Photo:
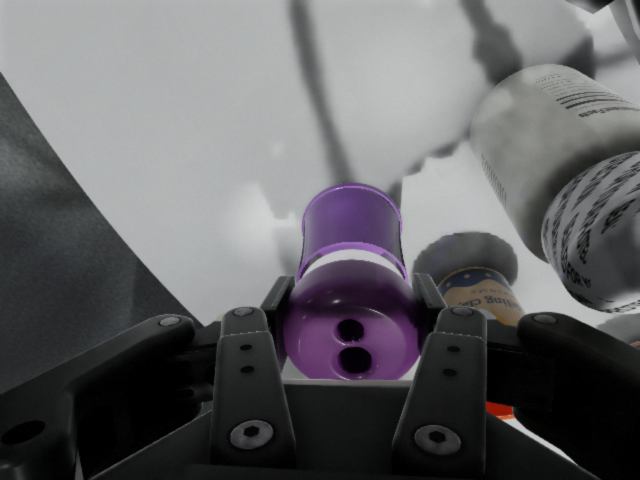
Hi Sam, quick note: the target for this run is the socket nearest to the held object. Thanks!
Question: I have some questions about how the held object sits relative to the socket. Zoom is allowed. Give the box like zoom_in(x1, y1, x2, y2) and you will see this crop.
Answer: zoom_in(240, 160, 470, 390)
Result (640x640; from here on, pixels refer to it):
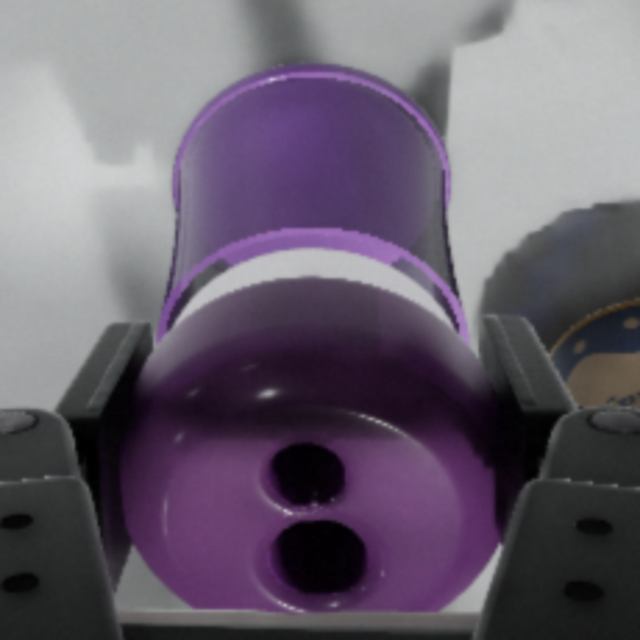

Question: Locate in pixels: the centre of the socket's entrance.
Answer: (311, 352)

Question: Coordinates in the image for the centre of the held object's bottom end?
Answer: (312, 380)

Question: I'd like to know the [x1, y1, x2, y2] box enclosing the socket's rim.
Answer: [164, 235, 459, 453]

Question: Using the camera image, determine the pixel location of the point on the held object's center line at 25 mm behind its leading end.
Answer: (311, 507)

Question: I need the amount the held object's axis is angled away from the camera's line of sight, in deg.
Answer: 35.1°

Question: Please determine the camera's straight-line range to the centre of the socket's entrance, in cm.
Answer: 16.3 cm

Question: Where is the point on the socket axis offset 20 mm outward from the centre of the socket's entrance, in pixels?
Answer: (312, 460)

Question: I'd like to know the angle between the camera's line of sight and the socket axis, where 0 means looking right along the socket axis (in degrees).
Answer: 42.3°

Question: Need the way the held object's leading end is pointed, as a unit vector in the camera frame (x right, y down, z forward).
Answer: [0.07, -0.46, 0.89]

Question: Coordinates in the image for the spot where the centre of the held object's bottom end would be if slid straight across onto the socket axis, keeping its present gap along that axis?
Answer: (311, 394)

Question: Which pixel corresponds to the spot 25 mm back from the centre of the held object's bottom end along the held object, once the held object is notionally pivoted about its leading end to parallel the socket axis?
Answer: (313, 531)

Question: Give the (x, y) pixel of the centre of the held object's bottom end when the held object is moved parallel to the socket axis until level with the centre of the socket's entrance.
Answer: (312, 339)

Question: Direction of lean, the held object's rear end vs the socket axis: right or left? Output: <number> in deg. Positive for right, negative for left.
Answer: -0.5

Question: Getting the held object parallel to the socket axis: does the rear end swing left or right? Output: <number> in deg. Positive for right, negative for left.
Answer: 0.5

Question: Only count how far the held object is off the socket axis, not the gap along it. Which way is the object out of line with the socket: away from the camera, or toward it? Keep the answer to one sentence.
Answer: It is out of line toward the camera.

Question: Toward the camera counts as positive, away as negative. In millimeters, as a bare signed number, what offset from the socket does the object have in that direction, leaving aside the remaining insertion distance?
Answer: 2.5

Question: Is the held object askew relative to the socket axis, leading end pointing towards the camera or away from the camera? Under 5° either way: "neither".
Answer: Away

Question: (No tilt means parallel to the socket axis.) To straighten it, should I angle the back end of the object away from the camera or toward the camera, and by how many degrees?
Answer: Away from the camera, 8.5 degrees
